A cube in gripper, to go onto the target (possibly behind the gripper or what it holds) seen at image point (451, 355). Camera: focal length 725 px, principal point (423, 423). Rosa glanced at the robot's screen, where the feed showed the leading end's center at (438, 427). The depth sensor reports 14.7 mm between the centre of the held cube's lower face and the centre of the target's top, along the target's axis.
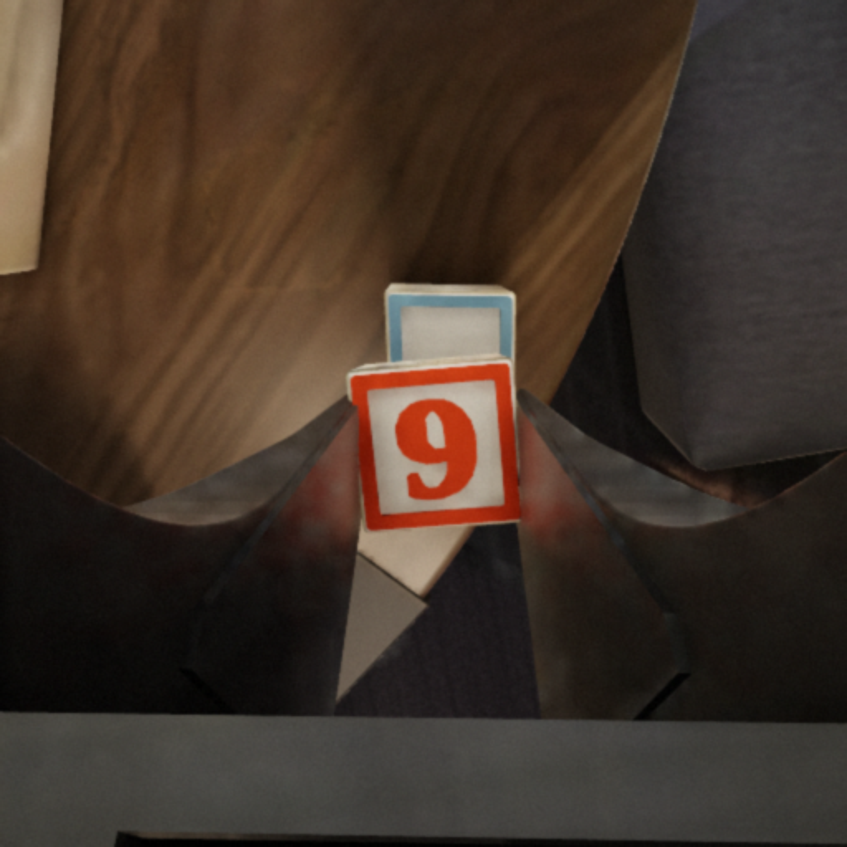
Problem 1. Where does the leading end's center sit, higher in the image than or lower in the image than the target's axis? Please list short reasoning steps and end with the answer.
Leading end at (438, 427), target at (451, 355)
Gap along the axis ≈ 14.7 mm
Pushed straight on, it lands at (438, 409)
Its miss has a component of 54.8 px toward the bottom of the picture
Scale that way ≈ 4.18 px/mm
Offset = 54.8 / 4.18 = 13.1 mm
So: lower

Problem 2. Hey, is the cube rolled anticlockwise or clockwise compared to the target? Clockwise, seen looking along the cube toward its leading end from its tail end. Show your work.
Across its leading end, its midline runs from (370, 433) to (506, 421)
Matched to the target, that would run from (370, 427) to (506, 427)
So it's rolled about 5° anticlockwise
So: anticlockwise

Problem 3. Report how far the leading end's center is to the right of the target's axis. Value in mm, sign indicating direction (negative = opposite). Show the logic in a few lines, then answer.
Leading end at (438, 427), target at (451, 355)
Gap along the axis ≈ 14.7 mm
Pushed straight on, it lands at (438, 409)
Its miss has a component of 12.5 px to the left
Scale that way ≈ 4.29 px/mm
Offset = 12.5 / 4.29 = 2.9 mm
So: -2.9

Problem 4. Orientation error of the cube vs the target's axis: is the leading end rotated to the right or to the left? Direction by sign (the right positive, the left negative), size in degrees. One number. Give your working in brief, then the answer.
Leading end at (438, 427)
20 mm back along its center line: (436, 445)
If it were straight, that would be at (437, 457)
The difference has a component of 1.1 px to the left
At about 5.27 px/mm, that's 1.1 / 5.27 = 0.2 mm
Its tail end leans asin(0.2 / 20) = 1° that way, so its leading end points to the right
So: 1

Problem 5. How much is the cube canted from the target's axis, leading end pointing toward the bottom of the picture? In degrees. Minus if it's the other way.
7

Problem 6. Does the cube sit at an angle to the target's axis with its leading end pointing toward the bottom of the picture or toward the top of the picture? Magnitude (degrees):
7° down

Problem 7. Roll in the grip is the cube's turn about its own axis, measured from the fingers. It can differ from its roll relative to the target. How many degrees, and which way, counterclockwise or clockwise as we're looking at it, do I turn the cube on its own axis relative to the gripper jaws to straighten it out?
5 degrees clockwise
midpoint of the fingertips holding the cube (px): (434, 404)
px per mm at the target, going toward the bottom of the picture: 4.3
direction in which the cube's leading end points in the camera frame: [0.03, -0.16, 0.99]
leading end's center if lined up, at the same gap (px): (452, 368)
